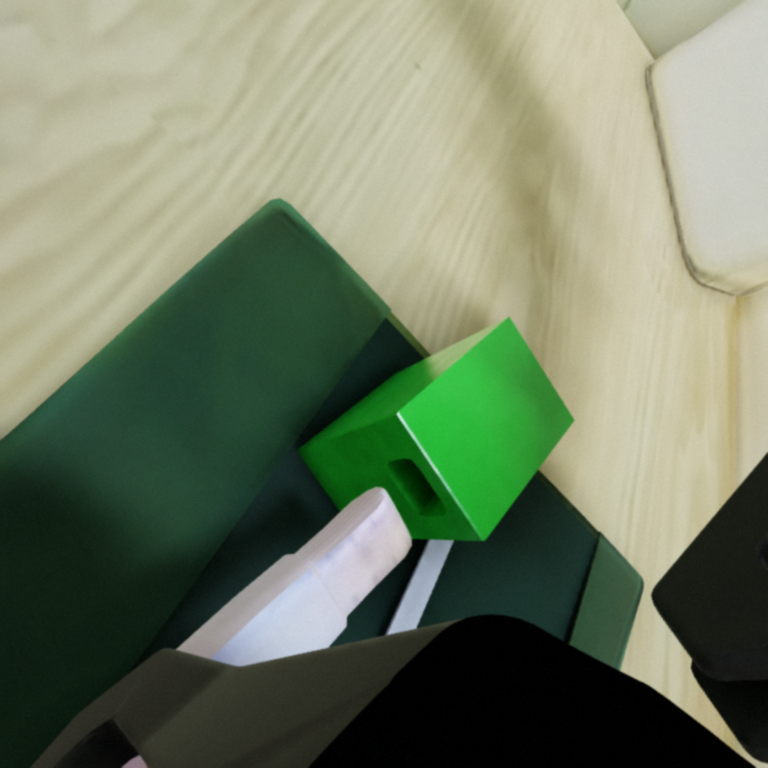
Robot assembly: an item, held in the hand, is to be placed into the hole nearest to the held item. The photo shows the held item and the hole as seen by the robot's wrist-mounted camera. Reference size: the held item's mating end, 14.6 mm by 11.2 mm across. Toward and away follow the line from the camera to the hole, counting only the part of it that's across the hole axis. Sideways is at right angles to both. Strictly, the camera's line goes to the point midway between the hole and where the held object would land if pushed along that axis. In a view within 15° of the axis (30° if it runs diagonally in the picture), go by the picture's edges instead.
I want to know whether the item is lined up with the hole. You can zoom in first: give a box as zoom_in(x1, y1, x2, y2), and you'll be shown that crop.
zoom_in(180, 350, 520, 690)
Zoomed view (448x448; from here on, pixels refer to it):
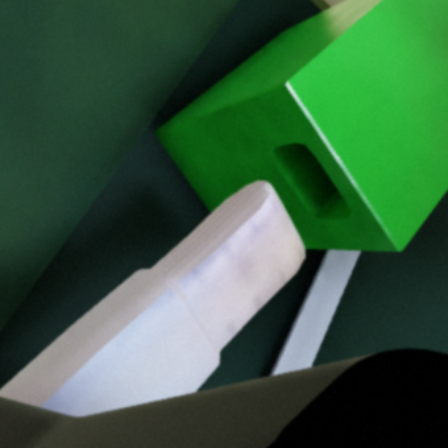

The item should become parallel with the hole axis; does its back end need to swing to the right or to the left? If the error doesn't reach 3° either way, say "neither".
neither

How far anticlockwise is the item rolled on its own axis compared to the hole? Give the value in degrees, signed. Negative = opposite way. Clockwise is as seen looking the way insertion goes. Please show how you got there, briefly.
Across its leading end, its midline runs from [262, 179] to [299, 247]
Matched to the hole, that would run from [258, 179] to [304, 248]
So it's rolled about 10° clockwise
So: -10

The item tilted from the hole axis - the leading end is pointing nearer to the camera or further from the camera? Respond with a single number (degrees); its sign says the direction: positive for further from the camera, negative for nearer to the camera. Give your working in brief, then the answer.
If it were straight, the item would be seen about 65° from end-on
It's seen about 66° from end-on
Its back end leans 66 - 65 = 1° further from the camera, so its leading end points nearer to the camera
So: -1

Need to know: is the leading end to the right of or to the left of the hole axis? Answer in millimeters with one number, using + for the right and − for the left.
0.3

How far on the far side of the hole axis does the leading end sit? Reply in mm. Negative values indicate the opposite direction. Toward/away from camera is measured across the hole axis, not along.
-2.2

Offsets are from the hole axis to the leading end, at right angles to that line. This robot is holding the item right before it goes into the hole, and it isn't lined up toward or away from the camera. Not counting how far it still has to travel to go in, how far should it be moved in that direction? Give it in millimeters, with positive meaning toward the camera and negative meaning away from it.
-2.2 mm

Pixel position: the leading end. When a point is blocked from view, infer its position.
[281, 214]

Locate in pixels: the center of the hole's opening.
[309, 182]

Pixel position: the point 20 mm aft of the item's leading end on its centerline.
[184, 309]

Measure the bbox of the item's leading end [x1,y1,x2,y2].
[249, 177, 314, 252]

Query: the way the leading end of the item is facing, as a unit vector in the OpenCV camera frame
[0.68, -0.49, 0.55]

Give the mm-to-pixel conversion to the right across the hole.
6.2

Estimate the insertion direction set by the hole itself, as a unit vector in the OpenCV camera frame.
[0.65, -0.50, 0.57]

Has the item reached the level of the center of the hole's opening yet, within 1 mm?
no

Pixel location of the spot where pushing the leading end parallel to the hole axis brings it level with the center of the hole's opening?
[315, 178]
